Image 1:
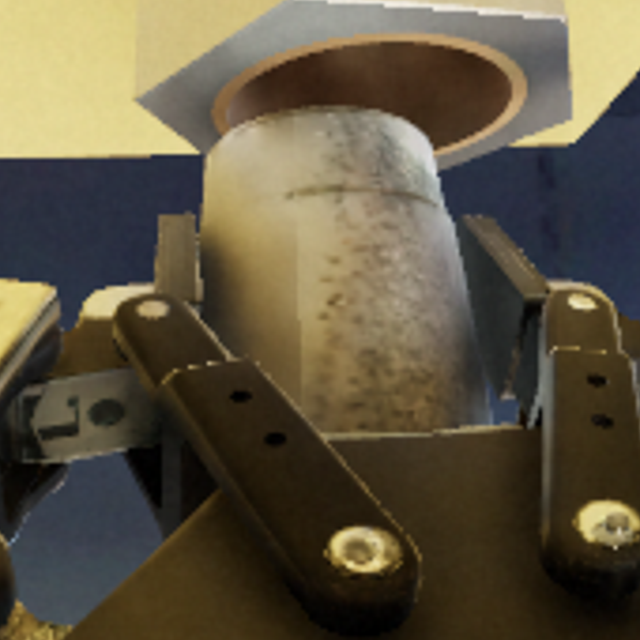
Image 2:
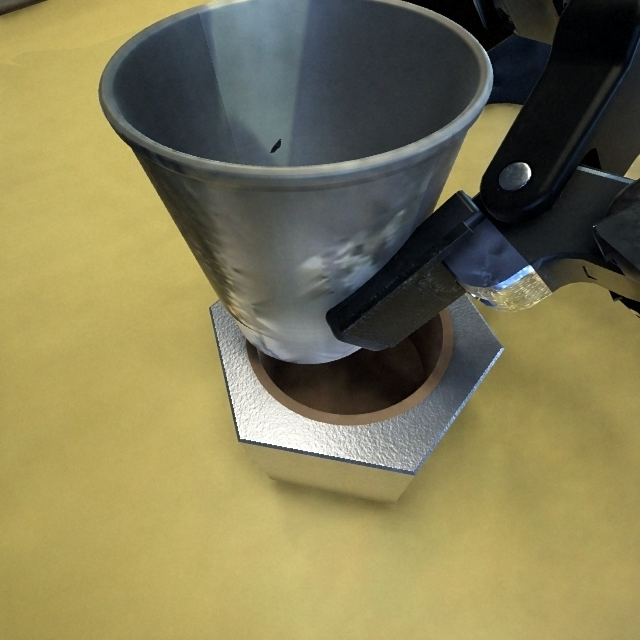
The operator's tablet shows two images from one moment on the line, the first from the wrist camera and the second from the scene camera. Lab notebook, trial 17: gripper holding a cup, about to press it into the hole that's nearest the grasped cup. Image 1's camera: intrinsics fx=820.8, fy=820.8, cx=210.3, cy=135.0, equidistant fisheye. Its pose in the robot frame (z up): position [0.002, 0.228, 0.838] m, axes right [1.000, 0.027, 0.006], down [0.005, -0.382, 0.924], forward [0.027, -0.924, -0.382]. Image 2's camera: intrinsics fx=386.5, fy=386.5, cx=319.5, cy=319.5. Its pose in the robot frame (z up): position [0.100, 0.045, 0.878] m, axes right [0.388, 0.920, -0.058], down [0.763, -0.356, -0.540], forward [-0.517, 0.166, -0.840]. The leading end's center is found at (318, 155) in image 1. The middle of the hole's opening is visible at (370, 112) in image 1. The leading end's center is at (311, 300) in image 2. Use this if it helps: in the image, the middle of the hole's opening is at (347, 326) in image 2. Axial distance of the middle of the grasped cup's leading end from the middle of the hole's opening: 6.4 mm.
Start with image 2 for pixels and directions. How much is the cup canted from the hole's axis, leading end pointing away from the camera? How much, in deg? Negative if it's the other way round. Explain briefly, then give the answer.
Leading end at (311, 300)
50 mm back along its center line: (303, 164)
If it were straight, that would be at (293, 167)
The difference has a component of 2.2 px away from the camera
At about 2.85 px/mm, that's 2.2 / 2.85 = 0.8 mm
Its back end leans asin(0.8 / 50) = 1° that way, so its leading end points toward the camera
=> -1

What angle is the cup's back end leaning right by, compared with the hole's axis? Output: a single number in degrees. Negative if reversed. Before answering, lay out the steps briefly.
Leading end at (311, 300)
50 mm back along its center line: (303, 164)
If it were straight, that would be at (293, 167)
The difference has a component of 10.1 px right
At about 4.57 px/mm, that's 10.1 / 4.57 = 2.2 mm
Its back end leans asin(2.2 / 50) = 3° that way, so its leading end points left
=> 3

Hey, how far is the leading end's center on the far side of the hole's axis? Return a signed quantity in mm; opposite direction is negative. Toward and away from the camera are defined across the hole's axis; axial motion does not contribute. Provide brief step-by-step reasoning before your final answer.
Image 2: leading end at (311, 300), hole at (347, 326)
Image 1: leading end at (318, 155), hole at (370, 112)
Let g be the gap along the axis, d the offset away from image 2's camera, and s the offset to the right in image 2
s ≈ -11.6 mm
In image 2 it looks 8.1 mm out along the axis: 0.53 g + 0.85 d + 0.07 s = 8.1
In image 1 it looks 8.1 mm out along the axis: 0.92 g - 0.23 d - 0.33 s = 8.1
Solving: g = 6.3 mm, d = 6.6 mm
=> 6.6

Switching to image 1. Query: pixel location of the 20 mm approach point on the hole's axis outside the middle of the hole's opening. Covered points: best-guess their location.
(377, 203)

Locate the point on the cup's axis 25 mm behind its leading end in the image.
(325, 267)

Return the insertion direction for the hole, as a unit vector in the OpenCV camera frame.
[-0.01, -0.92, 0.38]

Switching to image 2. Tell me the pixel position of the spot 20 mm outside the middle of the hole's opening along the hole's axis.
(348, 289)

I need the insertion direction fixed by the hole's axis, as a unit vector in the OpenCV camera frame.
[0.06, 0.54, 0.84]

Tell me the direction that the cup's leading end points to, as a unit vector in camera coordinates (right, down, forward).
[0.01, 0.56, 0.83]

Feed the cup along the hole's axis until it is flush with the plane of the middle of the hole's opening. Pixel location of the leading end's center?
(312, 311)

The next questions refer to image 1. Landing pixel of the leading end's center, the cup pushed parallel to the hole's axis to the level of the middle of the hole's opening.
(316, 127)
